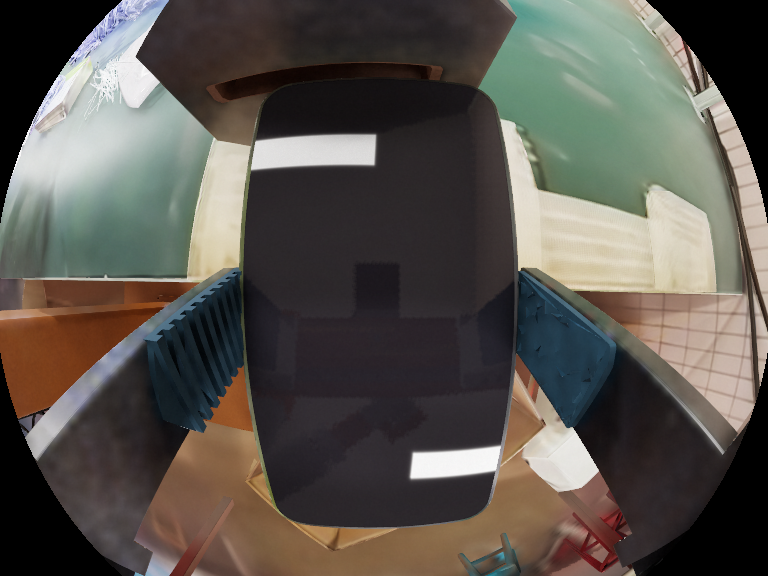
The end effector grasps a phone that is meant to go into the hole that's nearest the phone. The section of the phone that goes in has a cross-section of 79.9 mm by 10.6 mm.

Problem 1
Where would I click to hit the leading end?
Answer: [378, 84]

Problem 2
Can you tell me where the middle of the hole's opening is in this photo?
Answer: [317, 75]

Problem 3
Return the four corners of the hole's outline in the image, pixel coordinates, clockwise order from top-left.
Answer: [213, 85], [432, 66], [427, 86], [225, 101]

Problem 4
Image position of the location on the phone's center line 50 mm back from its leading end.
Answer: [379, 218]

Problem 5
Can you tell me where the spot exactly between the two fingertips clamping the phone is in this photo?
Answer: [380, 305]

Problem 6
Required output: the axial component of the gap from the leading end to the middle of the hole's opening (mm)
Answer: 6.7 mm

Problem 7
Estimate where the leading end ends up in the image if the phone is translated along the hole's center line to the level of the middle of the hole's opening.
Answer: [378, 72]

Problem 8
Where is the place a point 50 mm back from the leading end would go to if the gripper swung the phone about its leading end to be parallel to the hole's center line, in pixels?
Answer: [379, 217]

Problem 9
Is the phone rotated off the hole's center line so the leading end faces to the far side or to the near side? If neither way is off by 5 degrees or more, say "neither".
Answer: neither

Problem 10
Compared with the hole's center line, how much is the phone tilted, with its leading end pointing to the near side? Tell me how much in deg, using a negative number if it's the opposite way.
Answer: 1

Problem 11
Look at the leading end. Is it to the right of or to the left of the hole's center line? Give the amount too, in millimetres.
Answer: Right, 21.6 mm

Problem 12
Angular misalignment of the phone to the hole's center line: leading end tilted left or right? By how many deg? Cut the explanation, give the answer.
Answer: 0 degrees

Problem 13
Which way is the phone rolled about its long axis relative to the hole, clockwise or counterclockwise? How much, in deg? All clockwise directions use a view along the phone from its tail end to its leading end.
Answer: Counterclockwise, 1 degree

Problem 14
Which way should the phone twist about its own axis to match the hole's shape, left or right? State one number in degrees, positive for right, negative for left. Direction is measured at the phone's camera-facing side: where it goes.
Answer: 1
